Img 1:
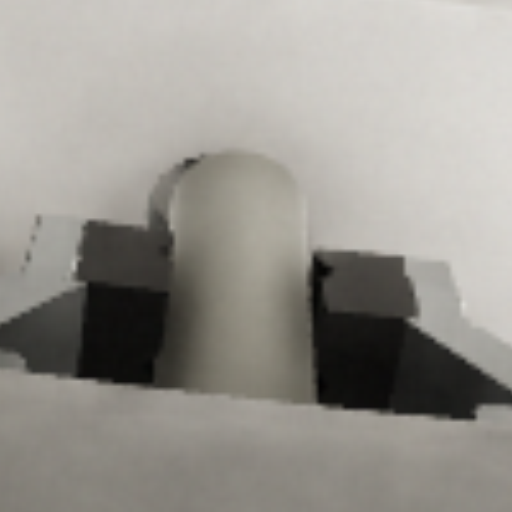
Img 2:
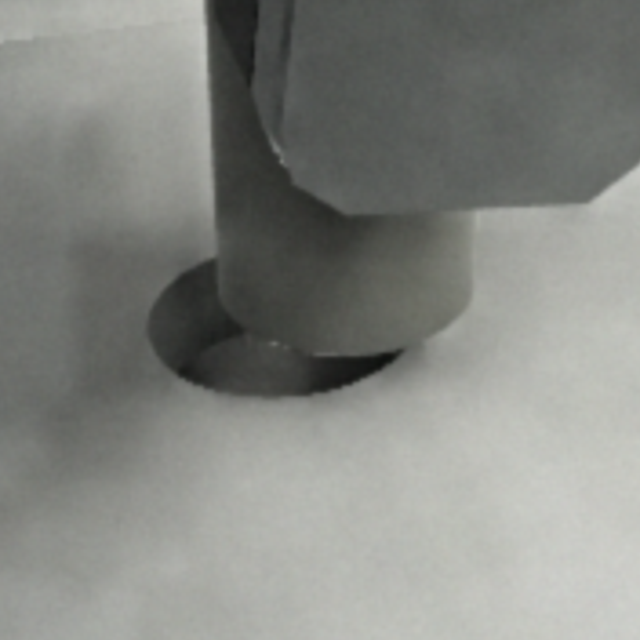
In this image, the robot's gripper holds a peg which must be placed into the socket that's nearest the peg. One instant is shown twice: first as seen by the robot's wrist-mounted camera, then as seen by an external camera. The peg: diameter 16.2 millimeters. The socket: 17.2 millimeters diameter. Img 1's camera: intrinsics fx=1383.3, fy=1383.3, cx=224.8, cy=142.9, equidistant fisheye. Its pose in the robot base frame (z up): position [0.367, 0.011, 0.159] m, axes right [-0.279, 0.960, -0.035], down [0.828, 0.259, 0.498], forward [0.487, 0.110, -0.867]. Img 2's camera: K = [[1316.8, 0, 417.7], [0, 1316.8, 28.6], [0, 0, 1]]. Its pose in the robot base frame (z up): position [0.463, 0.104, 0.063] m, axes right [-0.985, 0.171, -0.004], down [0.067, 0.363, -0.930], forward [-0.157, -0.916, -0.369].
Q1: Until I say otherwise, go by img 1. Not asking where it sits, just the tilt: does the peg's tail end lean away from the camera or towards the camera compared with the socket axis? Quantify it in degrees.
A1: towards, 1 deg
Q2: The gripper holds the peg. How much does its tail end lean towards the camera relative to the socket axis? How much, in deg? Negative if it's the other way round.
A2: 1
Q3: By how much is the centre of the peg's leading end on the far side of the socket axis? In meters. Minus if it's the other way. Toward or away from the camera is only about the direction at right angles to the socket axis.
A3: -0.0034
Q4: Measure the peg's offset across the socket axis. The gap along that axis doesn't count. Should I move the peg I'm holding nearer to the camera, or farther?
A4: I should move it farther.
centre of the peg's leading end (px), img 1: (238, 206)
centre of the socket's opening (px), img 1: (216, 216)
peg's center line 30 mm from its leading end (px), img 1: (234, 358)
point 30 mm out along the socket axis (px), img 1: (205, 369)
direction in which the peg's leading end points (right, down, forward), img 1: [0.02, -0.48, 0.87]
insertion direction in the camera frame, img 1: [0.04, -0.50, 0.87]
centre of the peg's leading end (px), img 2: (347, 284)
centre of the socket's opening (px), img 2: (285, 310)
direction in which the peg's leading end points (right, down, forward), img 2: [-0.02, 0.93, 0.38]
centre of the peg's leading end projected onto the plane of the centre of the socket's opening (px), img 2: (348, 319)
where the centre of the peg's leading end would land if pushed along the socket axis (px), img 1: (238, 194)
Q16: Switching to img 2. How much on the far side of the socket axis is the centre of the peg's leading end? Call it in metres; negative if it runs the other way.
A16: -0.0014
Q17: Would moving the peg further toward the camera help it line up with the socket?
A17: No
